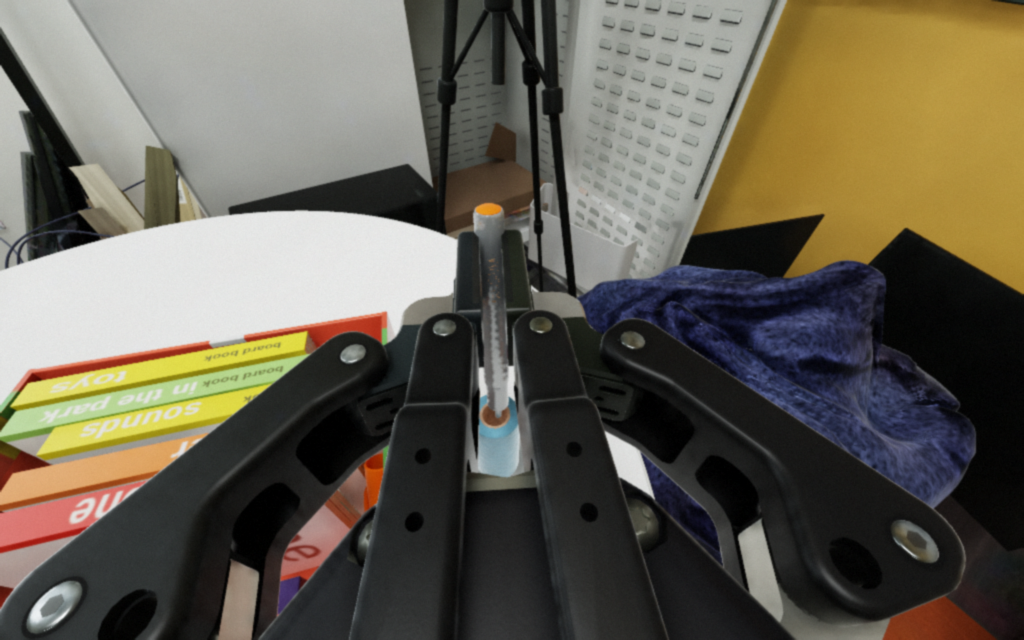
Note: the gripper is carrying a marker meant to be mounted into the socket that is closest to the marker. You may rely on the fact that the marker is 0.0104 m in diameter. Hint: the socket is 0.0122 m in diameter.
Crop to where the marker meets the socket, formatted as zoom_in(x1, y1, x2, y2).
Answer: zoom_in(470, 350, 570, 450)
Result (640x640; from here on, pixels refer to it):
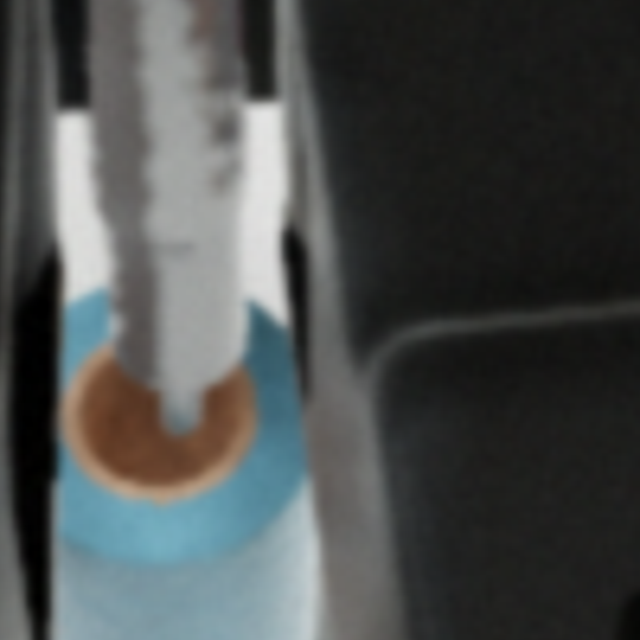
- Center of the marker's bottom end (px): x=181, y=427
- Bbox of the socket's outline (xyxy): [78, 340, 241, 486]
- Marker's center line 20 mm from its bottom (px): x=173, y=248
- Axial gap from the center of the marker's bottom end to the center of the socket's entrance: 5.7 mm
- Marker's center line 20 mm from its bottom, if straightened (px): x=174, y=272
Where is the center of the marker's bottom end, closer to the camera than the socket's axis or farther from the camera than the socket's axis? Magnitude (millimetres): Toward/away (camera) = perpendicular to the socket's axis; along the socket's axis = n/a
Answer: 4.6 mm closer
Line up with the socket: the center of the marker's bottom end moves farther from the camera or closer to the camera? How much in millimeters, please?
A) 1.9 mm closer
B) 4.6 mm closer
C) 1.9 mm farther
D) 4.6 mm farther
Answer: D
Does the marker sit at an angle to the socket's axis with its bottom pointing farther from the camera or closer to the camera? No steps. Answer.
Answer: Closer
